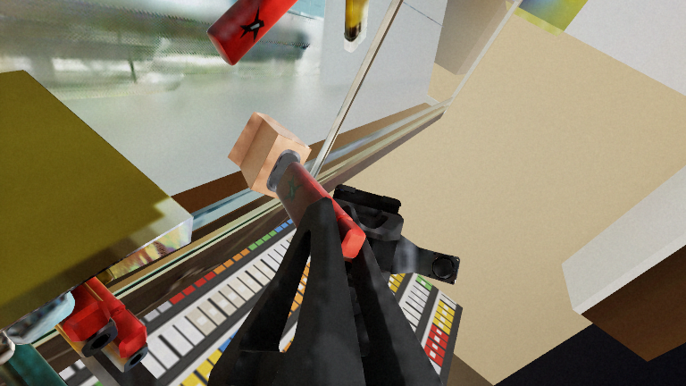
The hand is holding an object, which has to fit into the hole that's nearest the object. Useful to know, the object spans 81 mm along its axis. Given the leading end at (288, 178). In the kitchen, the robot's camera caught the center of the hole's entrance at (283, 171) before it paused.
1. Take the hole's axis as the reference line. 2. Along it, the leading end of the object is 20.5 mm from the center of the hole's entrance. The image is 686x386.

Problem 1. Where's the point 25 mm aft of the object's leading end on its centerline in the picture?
(301, 196)
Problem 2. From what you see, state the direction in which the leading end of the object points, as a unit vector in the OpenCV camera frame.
[-0.42, -0.42, 0.81]
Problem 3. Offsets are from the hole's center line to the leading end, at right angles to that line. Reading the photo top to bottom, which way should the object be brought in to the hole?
Toward the bottom
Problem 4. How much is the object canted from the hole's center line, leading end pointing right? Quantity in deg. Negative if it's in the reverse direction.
1
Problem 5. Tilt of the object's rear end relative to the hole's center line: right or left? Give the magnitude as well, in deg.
1° left
